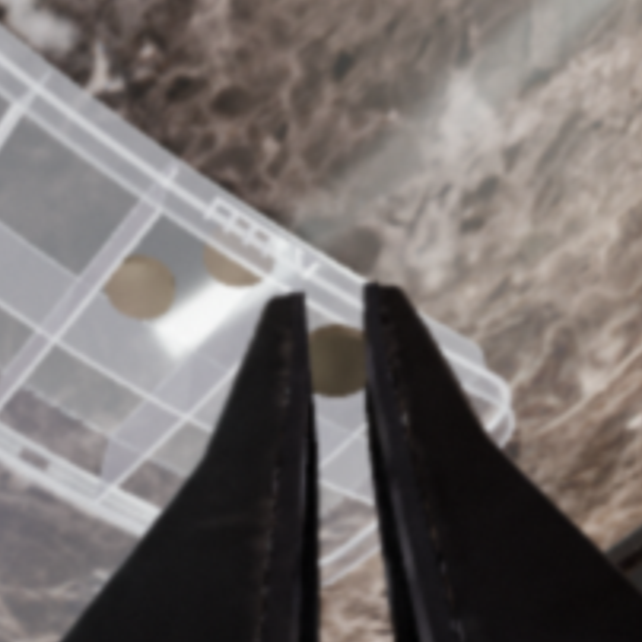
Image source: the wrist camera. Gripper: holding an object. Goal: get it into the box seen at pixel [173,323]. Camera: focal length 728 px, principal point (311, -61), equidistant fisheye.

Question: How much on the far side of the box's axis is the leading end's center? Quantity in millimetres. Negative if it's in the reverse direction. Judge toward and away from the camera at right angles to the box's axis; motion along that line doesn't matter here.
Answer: 2.6

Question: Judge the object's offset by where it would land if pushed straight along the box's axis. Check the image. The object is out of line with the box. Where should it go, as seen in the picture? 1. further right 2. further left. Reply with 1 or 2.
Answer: 2
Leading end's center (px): (335, 350)
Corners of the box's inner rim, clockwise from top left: (161, 212), (298, 298), (185, 415), (57, 340)
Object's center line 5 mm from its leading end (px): (337, 370)
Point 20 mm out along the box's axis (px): (159, 407)
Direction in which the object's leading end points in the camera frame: [-0.01, -0.05, 1.00]
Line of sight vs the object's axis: 36°
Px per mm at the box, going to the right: 6.6
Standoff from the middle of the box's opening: 3.4 mm
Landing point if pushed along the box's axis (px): (333, 337)
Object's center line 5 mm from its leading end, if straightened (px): (339, 370)
